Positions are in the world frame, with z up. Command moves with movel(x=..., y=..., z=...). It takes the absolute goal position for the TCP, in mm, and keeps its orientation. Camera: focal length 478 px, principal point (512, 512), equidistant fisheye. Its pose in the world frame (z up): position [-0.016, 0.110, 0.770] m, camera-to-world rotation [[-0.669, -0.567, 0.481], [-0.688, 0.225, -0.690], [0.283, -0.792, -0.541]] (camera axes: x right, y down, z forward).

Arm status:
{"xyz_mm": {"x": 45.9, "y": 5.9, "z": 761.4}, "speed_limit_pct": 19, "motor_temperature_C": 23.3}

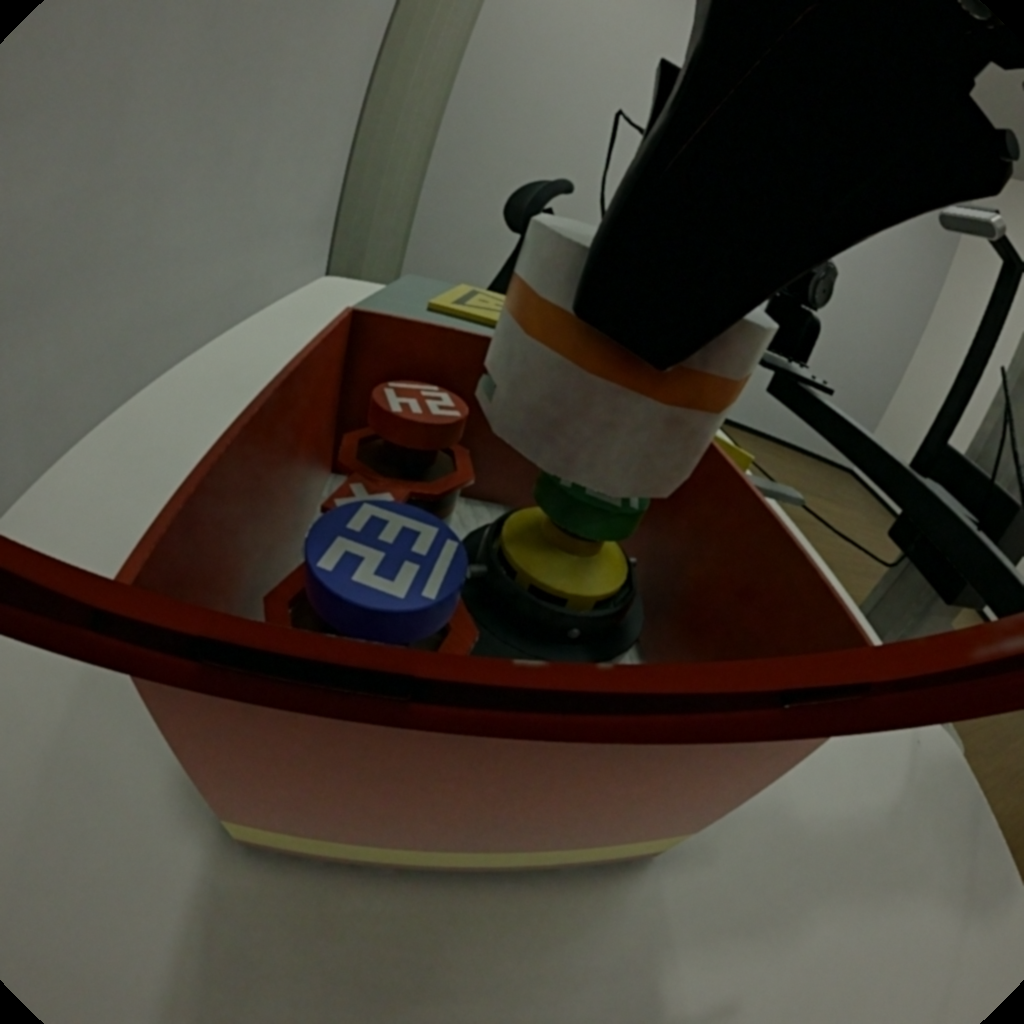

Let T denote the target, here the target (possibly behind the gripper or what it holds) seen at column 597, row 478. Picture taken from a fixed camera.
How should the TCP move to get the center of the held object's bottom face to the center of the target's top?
movel(x=37.1, y=3.5, z=747.5)

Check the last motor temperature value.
23.3 C

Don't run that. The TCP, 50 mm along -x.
movel(x=-4.1, y=5.9, z=761.4)
